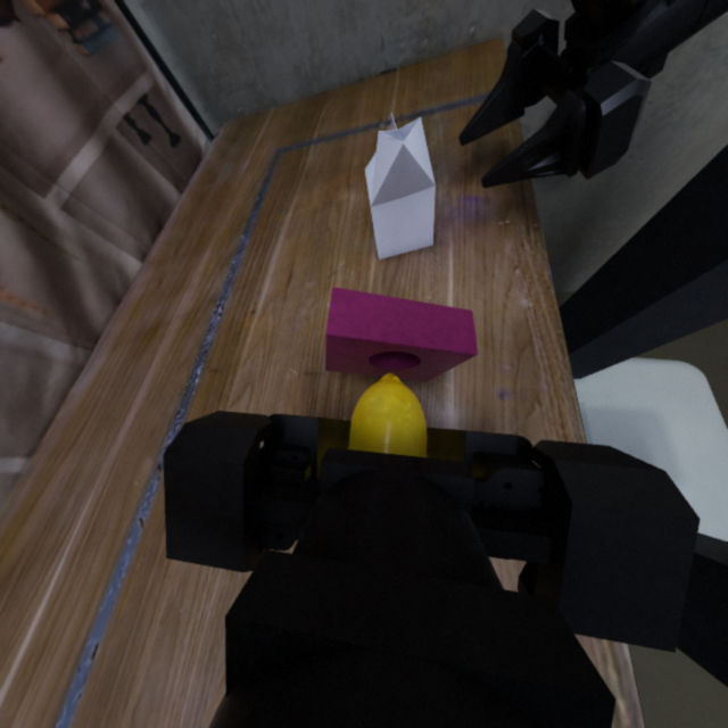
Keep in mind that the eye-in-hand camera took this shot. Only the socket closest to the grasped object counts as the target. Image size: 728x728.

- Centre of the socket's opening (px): (394, 361)
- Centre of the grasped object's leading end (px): (390, 372)
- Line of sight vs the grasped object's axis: 74°
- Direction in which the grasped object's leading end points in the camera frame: [0.08, -0.95, 0.31]
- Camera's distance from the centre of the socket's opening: 18.8 cm
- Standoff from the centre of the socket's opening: 12 mm
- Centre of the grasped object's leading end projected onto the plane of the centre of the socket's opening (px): (390, 359)
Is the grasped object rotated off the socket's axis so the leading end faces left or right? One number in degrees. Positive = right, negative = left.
1
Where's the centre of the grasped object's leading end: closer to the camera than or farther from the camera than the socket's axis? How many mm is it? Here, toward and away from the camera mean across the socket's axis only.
Can't tell exactly from this view: somewhere between 9 mm closer and 3 mm farther. A closer look or another angle would help.
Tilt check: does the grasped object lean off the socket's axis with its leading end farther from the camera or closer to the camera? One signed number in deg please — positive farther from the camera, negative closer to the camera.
-2
